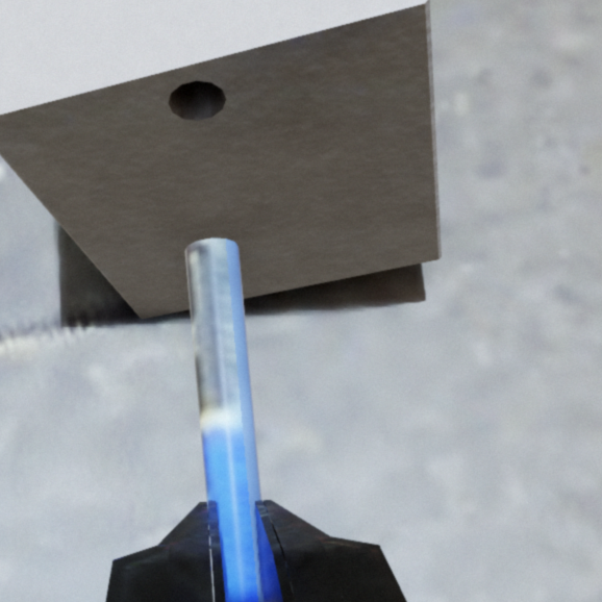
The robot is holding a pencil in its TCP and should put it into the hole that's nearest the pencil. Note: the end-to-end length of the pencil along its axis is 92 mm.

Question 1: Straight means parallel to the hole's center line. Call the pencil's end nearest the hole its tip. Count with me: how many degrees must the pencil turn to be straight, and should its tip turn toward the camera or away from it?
8 degrees, away from the camera.

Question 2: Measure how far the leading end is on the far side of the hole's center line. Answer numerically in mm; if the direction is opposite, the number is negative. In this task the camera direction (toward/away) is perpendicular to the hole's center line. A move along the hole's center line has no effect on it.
1.8

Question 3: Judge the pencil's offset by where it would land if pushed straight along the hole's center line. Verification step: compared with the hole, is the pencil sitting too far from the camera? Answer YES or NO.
YES
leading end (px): [211, 248]
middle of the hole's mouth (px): [197, 101]
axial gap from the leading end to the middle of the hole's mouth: 24.8 mm
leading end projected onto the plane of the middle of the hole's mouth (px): [198, 108]
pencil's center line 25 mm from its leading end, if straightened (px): [226, 400]
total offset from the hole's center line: 1.8 mm
